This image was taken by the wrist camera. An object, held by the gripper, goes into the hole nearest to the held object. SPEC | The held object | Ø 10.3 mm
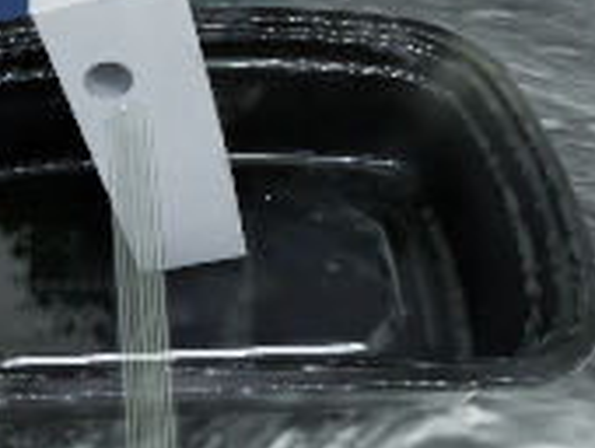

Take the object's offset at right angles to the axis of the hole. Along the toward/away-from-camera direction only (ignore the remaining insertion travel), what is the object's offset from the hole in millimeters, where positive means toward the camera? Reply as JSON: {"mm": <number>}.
{"mm": -1.9}
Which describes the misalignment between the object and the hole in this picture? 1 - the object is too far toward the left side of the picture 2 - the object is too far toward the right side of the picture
2
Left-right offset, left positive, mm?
-4.1 mm
